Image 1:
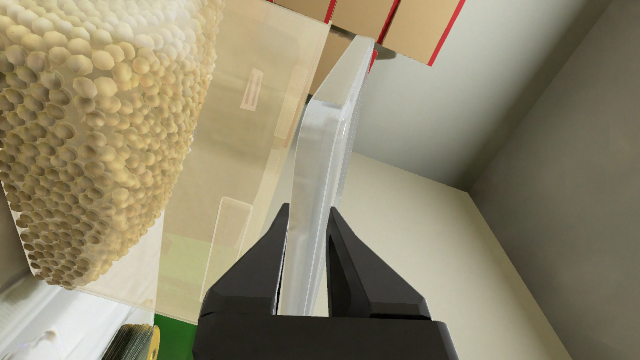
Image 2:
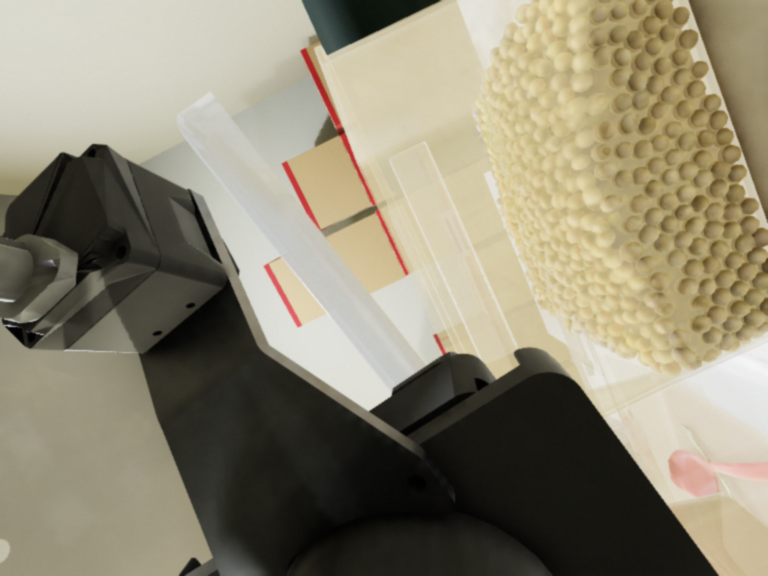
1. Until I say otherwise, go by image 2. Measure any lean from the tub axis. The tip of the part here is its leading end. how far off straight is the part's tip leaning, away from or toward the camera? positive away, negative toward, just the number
+6°
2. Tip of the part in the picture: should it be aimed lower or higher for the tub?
lower
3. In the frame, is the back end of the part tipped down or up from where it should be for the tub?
down
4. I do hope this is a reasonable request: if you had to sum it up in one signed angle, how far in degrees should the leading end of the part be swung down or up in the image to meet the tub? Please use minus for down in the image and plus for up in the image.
-13°
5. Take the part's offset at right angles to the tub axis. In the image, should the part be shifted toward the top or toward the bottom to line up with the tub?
Toward the bottom
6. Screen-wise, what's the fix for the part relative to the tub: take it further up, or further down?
Take it further down on the screen.
